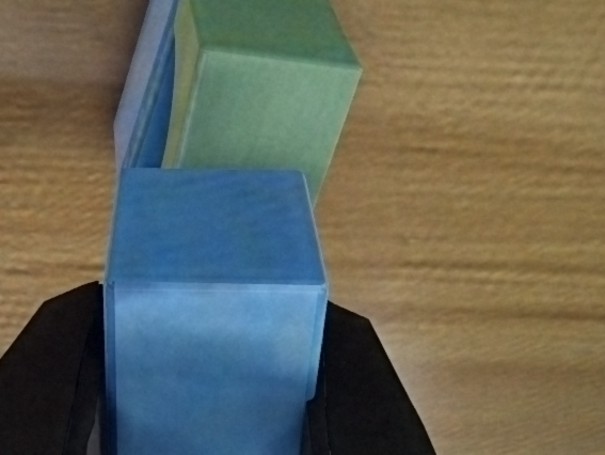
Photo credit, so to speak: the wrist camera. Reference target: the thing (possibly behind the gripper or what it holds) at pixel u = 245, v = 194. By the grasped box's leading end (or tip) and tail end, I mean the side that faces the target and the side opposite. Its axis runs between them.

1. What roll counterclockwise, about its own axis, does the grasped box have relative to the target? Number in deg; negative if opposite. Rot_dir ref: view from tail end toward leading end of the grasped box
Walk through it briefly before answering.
Across its leading end, its midline runs from (120, 310) to (289, 318)
Matched to the target, that would run from (121, 299) to (287, 329)
So it's rolled about 10° counterclockwise
Final answer: 10
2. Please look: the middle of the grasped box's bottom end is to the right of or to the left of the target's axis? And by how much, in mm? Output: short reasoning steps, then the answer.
Leading end at (204, 314), target at (245, 194)
Gap along the axis ≈ 27.6 mm
Pushed straight on, it lands at (192, 212)
Its miss has a component of 54.3 px left
Scale that way ≈ 5.11 px/mm
Offset = 54.3 / 5.11 = 10.6 mm
Final answer: Left, 10.6 mm
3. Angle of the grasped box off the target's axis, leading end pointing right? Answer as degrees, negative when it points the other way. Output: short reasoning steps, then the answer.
Leading end at (204, 314)
20 mm back along its center line: (201, 400)
If it were straight, that would be at (215, 408)
The difference has a component of 12.6 px left
At about 6.54 px/mm, that's 12.6 / 6.54 = 1.9 mm
Its tail end leans asin(1.9 / 20) = 5° that way, so its leading end points right
Final answer: 5
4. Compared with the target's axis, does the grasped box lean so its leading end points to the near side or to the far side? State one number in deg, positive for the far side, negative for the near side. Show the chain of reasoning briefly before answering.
If it were straight, the grasped box would be seen about 46° from end-on
It's seen about 40° from end-on
Its tail end leans 46 - 40 = 6° to the near side, so its leading end points to the far side
Final answer: 6
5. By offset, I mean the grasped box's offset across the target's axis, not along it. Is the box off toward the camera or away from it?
away
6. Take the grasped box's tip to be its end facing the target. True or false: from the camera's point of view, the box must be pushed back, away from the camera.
False
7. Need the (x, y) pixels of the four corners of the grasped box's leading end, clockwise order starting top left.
(118, 158), (305, 167), (276, 442), (122, 435)
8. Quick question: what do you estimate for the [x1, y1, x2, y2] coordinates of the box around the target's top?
[141, 45, 367, 314]
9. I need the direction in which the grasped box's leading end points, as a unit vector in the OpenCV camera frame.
[0.04, -0.49, 0.87]
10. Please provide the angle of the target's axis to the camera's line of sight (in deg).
39 degrees
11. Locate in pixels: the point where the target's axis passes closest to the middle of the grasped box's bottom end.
(264, 295)
